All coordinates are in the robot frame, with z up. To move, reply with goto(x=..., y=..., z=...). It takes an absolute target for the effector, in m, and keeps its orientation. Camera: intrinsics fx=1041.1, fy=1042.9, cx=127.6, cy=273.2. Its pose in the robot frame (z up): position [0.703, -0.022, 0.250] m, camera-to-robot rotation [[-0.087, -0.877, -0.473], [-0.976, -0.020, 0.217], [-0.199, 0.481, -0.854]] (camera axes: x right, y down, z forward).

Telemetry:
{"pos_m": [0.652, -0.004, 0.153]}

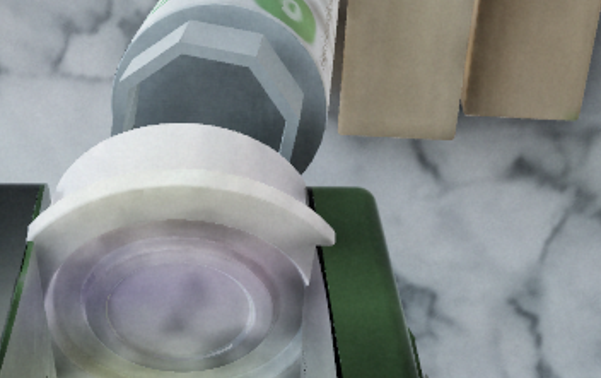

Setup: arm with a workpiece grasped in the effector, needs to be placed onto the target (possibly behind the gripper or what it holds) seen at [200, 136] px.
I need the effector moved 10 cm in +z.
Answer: goto(x=0.652, y=-0.004, z=0.253)

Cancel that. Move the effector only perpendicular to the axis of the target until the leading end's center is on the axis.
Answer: goto(x=0.655, y=-0.004, z=0.153)
